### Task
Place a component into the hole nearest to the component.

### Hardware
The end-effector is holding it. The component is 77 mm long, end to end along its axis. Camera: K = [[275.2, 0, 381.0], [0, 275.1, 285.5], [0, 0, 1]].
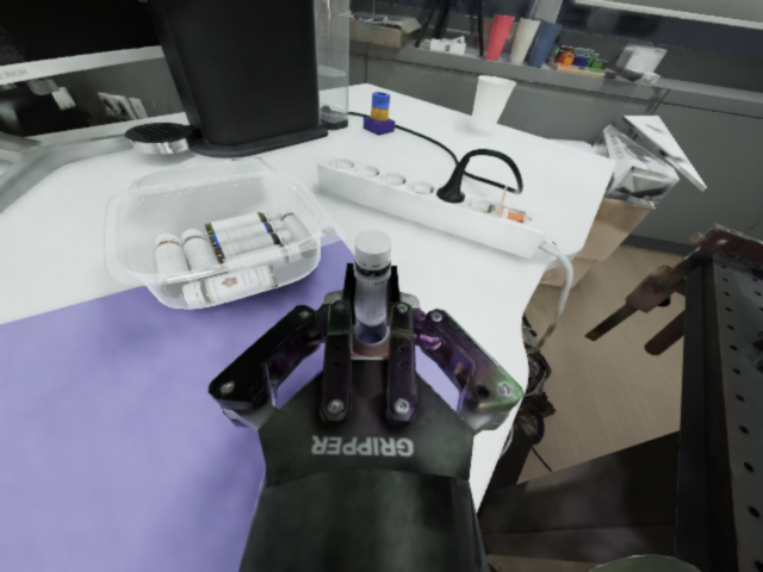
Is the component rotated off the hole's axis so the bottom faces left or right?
right
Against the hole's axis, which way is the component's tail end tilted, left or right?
left
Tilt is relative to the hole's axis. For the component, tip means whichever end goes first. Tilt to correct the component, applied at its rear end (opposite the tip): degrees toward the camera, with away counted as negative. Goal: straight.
-3°
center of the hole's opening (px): (371, 329)
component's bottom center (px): (371, 316)
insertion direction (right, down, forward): [-0.10, 0.68, 0.73]
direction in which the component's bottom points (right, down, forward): [-0.04, 0.64, 0.76]
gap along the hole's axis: 19.0 mm
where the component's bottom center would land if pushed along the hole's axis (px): (369, 329)
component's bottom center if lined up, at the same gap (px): (373, 315)
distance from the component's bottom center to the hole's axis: 1.7 mm
